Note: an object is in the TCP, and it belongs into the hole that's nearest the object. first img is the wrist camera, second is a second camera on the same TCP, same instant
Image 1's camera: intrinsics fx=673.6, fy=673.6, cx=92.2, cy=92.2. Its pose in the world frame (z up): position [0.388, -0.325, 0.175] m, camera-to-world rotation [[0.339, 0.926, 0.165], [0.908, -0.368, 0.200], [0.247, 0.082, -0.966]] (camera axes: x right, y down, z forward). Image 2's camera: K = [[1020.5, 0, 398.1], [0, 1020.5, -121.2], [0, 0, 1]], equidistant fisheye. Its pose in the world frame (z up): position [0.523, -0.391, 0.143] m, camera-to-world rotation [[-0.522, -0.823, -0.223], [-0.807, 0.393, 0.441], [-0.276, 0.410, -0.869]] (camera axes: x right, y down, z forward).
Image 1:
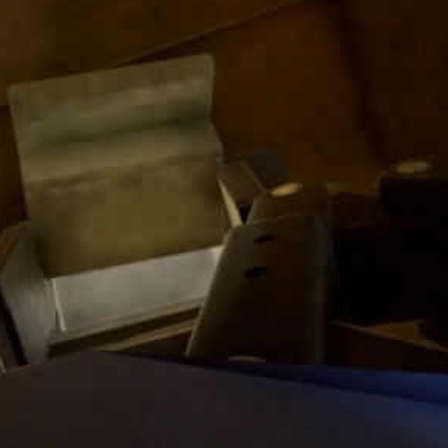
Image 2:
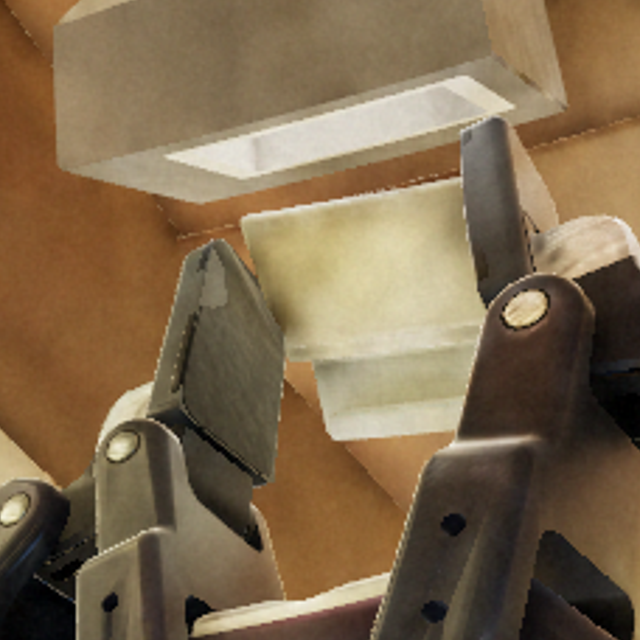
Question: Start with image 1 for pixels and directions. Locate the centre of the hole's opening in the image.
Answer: [142, 267]
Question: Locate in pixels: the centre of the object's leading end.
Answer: [124, 230]
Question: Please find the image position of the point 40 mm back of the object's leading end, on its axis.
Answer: [120, 107]
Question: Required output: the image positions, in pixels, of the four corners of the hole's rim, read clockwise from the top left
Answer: [45, 249], [215, 208], [244, 286], [62, 332]
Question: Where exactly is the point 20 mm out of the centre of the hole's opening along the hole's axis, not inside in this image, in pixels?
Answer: [143, 234]
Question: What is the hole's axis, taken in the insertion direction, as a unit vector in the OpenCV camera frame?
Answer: [0.05, 0.58, 0.82]
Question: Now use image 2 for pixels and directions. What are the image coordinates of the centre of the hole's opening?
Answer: [339, 134]
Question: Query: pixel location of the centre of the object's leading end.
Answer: [380, 191]
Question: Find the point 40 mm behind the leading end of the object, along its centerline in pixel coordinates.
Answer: [428, 423]
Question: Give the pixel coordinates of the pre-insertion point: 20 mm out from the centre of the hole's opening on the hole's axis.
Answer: [358, 255]
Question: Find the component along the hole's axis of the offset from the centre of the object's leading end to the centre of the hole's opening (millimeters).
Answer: 9 mm
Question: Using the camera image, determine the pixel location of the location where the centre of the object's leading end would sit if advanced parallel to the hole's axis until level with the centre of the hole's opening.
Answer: [371, 137]
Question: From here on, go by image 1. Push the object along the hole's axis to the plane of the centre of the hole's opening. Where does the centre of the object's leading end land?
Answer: [125, 246]
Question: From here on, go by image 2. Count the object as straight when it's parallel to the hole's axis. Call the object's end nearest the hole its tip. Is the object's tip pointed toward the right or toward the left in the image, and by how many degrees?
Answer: Toward the left, 2°
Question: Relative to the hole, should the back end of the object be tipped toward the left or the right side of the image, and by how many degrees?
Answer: Toward the left side, 2 degrees
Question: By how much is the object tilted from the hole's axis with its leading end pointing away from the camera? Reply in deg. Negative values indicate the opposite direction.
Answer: -13
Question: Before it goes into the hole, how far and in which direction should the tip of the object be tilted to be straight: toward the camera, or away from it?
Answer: 13° away from the camera
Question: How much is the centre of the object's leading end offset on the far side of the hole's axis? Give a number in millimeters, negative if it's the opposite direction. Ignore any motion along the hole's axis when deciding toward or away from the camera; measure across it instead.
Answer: 5
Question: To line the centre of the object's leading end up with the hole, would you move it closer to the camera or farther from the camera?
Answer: Closer
